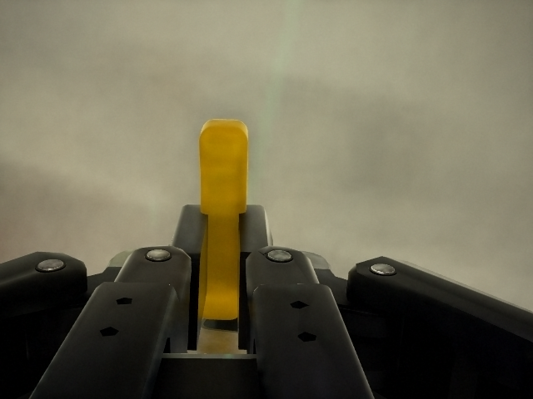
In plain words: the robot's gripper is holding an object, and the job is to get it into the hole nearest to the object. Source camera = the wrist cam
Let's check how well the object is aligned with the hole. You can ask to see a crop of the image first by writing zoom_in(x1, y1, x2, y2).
zoom_in(80, 120, 350, 390)
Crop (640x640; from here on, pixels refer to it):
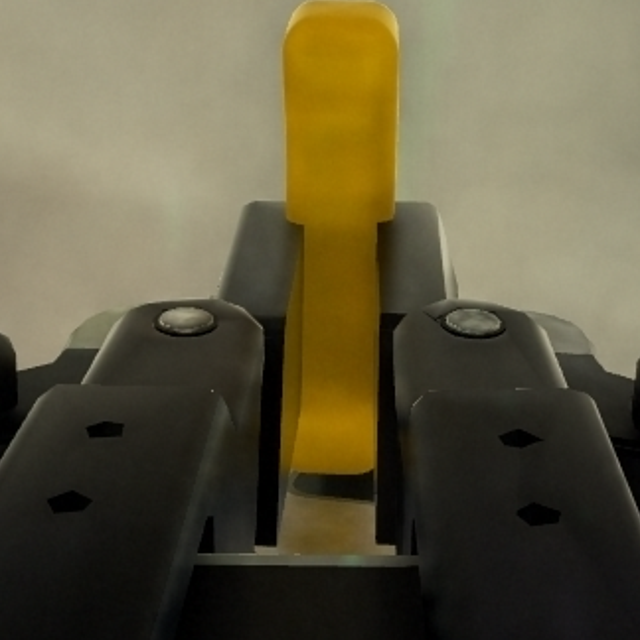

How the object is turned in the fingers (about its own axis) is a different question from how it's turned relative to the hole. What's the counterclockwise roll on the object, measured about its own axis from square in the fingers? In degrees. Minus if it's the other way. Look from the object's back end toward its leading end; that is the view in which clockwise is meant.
-3.0

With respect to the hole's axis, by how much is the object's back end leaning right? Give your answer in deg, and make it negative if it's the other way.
-0.7

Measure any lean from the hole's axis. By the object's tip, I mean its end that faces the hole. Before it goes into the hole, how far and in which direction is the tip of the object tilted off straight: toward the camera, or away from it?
10.6° away from the camera

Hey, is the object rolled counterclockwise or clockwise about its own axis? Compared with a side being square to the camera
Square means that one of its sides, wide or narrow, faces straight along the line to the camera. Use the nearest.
Clockwise

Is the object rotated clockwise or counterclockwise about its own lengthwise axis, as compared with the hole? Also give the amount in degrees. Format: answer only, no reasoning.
Counterclockwise, 10.7°

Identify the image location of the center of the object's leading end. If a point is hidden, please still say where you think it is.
(334, 453)

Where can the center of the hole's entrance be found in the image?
(368, 470)

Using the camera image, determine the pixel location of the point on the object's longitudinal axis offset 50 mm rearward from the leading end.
(340, 31)

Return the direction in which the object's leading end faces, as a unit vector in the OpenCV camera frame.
[-0.04, 0.91, 0.40]

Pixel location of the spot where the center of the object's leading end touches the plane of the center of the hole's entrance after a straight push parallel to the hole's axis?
(334, 466)
